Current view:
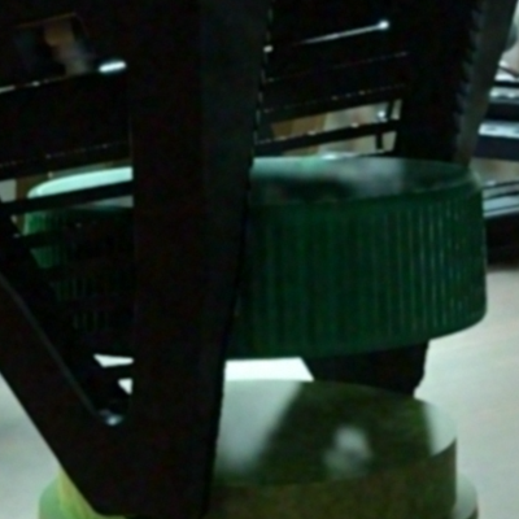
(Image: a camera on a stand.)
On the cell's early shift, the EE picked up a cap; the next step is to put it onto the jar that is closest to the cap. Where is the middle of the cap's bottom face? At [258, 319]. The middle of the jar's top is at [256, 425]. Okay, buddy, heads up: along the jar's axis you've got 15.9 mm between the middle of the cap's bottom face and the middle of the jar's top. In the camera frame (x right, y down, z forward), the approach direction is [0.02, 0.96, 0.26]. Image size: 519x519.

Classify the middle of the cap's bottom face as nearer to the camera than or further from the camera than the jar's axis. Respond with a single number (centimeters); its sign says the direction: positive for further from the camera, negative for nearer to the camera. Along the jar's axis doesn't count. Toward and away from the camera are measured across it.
0.0
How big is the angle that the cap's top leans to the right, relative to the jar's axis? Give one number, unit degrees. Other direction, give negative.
-1.4
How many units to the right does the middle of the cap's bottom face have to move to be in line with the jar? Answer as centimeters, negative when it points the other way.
0.0
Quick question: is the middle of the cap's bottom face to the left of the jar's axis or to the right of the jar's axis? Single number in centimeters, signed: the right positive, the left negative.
0.0
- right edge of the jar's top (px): [459, 422]
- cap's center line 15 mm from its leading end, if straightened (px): [256, 216]
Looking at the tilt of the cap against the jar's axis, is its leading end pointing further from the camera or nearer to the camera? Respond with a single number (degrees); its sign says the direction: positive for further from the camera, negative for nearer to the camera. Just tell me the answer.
-2.4
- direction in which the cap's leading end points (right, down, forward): [0.05, 0.97, 0.22]
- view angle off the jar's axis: 75.3°
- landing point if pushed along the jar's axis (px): [259, 424]
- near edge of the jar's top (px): [257, 482]
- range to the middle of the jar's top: 32.0 cm
